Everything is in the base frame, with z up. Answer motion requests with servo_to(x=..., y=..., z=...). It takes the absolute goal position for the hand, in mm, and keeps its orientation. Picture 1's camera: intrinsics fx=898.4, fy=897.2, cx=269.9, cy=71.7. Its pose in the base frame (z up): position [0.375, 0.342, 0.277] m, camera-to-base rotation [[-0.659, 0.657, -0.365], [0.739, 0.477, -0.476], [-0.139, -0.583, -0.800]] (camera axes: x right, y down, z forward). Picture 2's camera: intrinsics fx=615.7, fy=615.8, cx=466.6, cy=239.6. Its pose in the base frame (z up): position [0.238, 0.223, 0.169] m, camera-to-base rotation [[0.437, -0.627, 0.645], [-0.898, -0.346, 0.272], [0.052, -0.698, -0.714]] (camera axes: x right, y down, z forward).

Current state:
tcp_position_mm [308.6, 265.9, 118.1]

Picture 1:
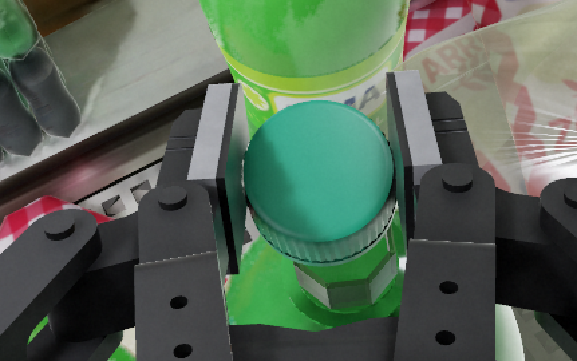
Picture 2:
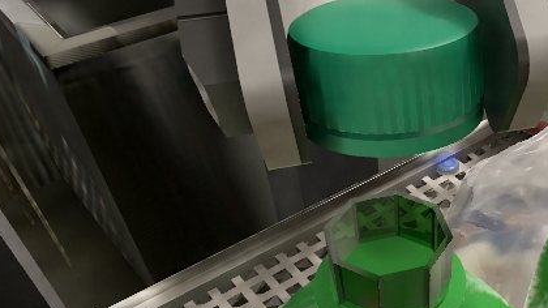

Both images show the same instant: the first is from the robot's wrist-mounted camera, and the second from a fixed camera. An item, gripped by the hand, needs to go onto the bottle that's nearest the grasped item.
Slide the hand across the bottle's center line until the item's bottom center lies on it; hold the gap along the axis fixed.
servo_to(x=305.6, y=266.2, z=118.1)
